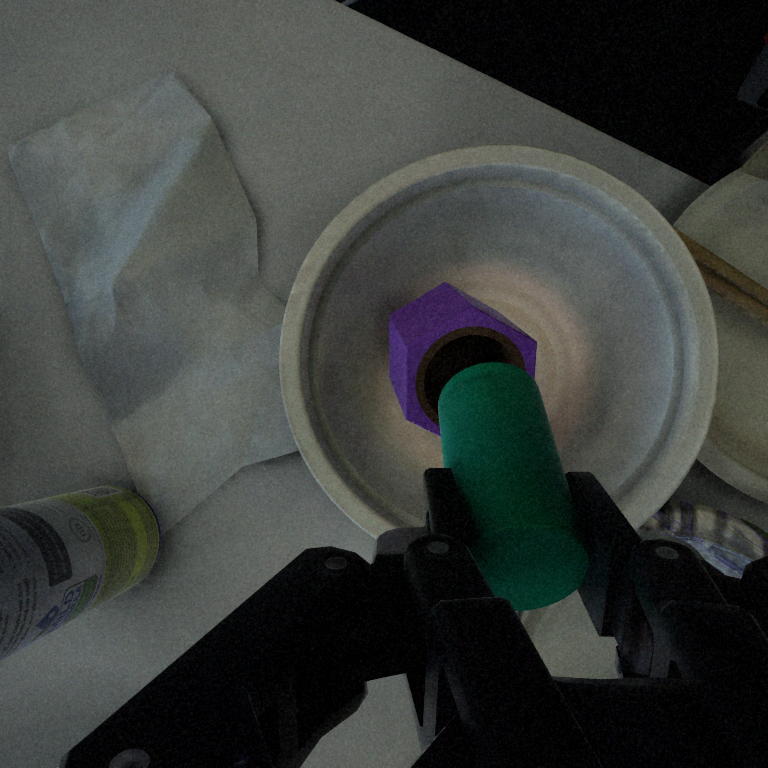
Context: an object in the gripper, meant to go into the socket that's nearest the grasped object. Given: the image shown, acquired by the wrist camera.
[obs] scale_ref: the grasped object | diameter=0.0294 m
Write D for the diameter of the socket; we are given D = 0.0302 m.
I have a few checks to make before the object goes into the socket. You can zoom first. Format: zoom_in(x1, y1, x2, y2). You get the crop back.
zoom_in(338, 300, 768, 730)
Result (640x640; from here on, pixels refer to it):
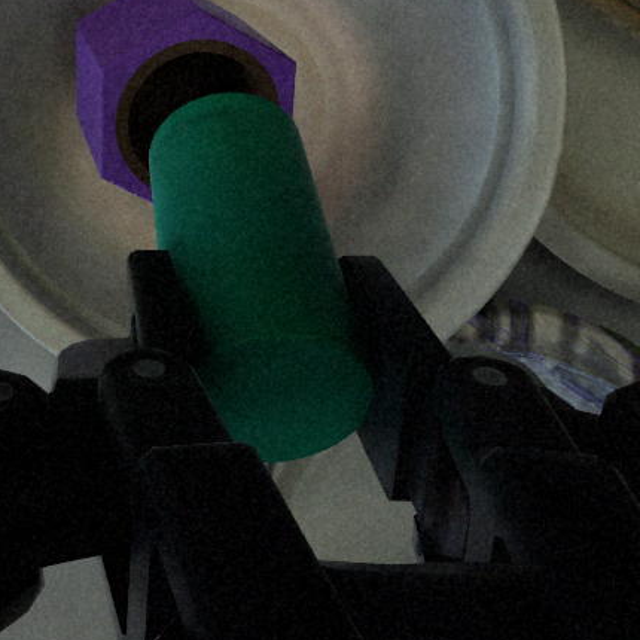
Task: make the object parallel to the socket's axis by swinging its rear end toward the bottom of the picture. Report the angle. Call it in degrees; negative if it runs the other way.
-18.2
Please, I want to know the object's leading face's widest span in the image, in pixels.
153 px
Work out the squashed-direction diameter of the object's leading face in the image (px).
118 px
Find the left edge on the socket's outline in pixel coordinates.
(127, 123)
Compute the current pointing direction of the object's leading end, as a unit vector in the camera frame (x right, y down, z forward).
[0.00, -0.60, 0.80]
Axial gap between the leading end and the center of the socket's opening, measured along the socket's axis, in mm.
20.1 mm
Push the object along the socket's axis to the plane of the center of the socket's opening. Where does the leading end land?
(200, 121)
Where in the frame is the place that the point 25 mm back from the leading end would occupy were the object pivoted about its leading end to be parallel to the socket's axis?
(262, 203)
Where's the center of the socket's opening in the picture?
(198, 121)
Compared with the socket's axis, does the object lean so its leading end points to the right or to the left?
Right
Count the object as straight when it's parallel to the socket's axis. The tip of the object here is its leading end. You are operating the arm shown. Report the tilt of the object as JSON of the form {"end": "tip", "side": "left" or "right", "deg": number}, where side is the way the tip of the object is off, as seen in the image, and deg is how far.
{"end": "tip", "side": "right", "deg": 6.0}
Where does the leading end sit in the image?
(224, 153)
